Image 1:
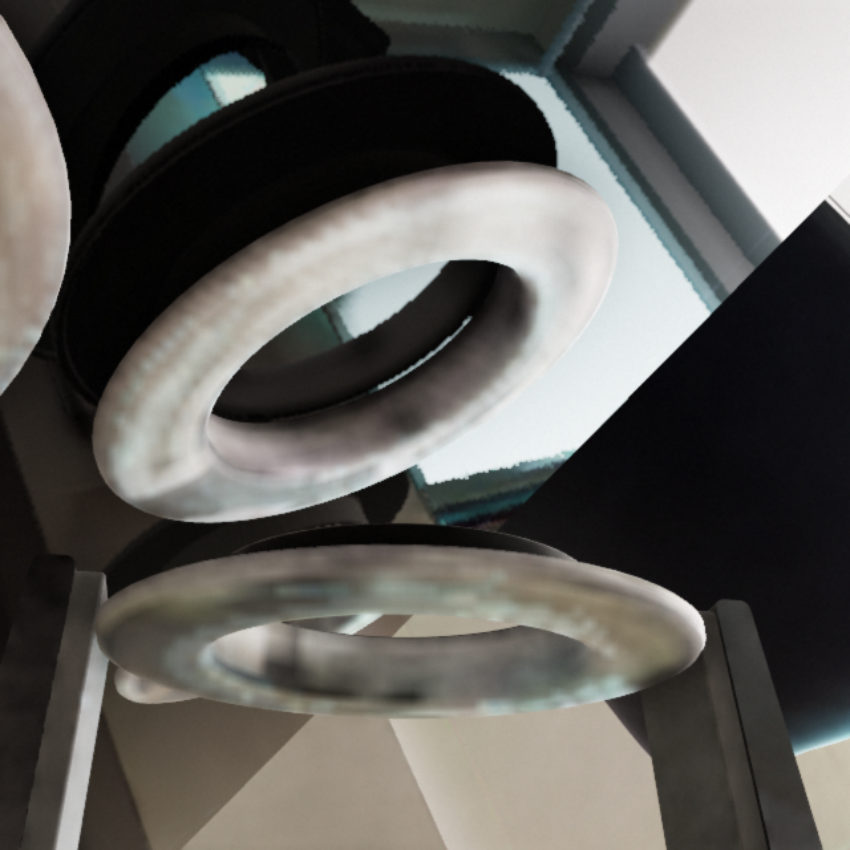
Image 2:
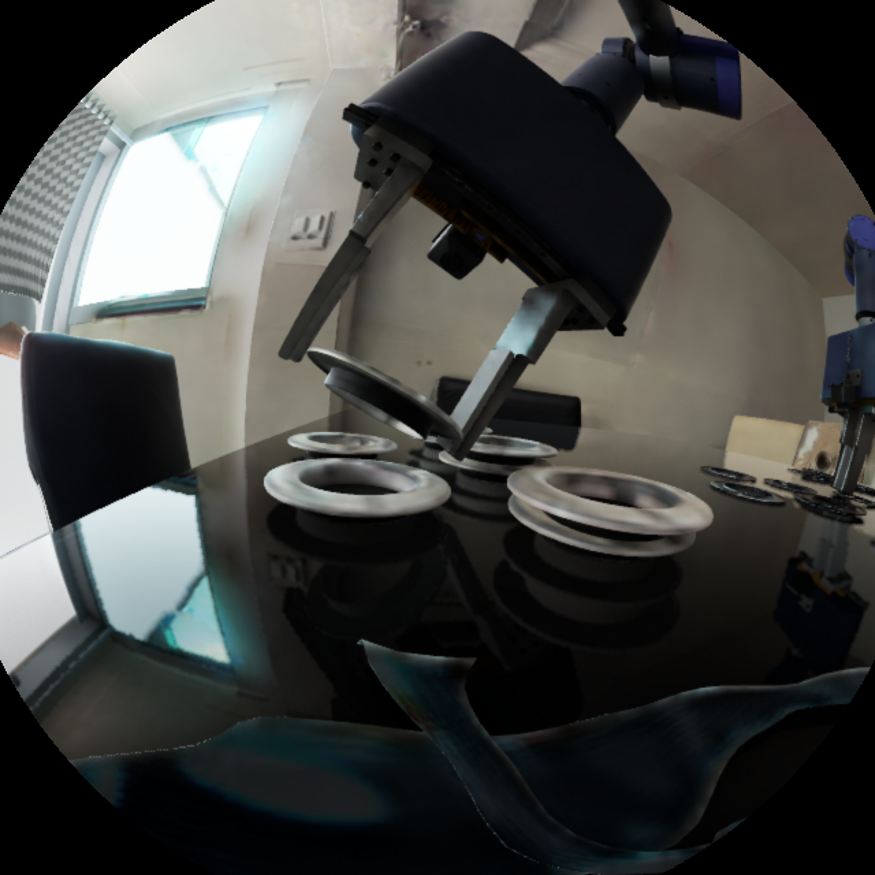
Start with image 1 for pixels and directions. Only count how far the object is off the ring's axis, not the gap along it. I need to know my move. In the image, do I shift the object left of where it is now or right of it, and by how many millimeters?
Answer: Right of it, 8.5 mm

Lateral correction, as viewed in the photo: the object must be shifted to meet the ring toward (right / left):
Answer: Right

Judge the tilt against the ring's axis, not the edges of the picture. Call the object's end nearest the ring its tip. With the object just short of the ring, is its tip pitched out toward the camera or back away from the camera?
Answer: Back away from the camera

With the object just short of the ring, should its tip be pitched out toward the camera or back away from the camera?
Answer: Out toward the camera

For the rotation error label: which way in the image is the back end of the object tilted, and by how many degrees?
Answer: Left, 26°

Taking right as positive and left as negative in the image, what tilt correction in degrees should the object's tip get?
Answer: -26°

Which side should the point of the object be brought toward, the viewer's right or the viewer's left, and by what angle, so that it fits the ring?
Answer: The viewer's left, 26°

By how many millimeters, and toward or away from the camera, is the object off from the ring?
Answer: 5.7 mm away from the camera.

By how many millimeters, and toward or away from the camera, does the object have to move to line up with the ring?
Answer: 5.7 mm toward the camera.

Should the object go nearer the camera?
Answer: Yes
